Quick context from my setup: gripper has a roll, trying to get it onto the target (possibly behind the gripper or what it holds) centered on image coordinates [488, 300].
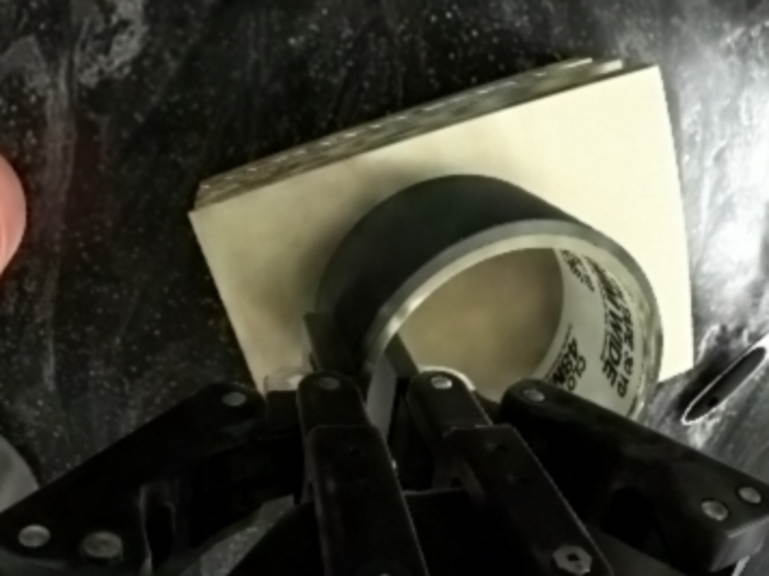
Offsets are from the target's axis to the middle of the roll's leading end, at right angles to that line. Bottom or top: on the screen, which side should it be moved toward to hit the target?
top
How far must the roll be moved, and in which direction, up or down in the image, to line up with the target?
4 mm up
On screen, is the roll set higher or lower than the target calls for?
lower
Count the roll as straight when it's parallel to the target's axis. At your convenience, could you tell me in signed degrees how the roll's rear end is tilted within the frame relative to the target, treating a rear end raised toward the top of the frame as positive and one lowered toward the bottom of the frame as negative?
-2°
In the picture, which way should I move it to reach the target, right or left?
right
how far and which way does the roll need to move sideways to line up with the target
12 mm right
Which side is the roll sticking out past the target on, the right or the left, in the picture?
left
